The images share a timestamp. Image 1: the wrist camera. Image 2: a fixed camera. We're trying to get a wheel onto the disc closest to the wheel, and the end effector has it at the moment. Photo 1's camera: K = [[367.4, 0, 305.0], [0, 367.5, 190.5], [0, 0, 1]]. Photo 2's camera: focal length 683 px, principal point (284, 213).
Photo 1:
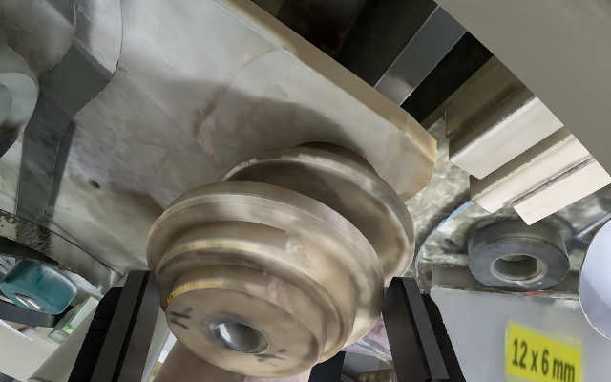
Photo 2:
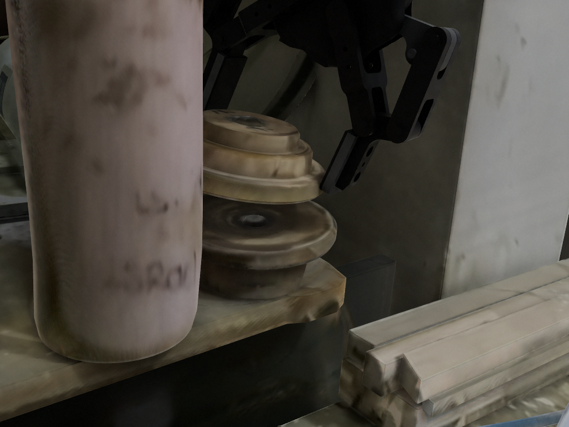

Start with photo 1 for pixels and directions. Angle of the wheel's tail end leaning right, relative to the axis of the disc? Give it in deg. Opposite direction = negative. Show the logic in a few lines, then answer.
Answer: Leading end at (267, 271)
30 mm back along its center line: (244, 335)
If it were straight, that would be at (239, 338)
The difference has a component of 4.5 px right
At about 2.77 px/mm, that's 4.5 / 2.77 = 1.6 mm
Its tail end leans asin(1.6 / 30) = 3° that way, so its leading end points left
Answer: 3
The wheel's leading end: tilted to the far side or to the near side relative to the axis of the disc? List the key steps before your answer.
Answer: Leading end at (267, 271)
30 mm back along its center line: (244, 335)
If it were straight, that would be at (239, 338)
The difference has a component of 3.5 px to the near side
At about 1.08 px/mm, that's 3.5 / 1.08 = 3.2 mm
Its tail end leans asin(3.2 / 30) = 6° that way, so its leading end points to the far side
Answer: far side
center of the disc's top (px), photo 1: (307, 239)
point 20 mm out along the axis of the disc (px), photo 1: (294, 275)
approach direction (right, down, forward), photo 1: [0.27, -0.66, 0.70]
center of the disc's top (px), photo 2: (255, 217)
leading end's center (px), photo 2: (241, 175)
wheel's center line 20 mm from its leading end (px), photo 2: (246, 142)
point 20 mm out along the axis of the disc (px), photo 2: (257, 184)
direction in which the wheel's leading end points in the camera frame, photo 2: [-0.17, 0.93, 0.32]
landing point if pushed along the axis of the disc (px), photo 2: (240, 211)
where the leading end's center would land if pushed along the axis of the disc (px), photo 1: (284, 231)
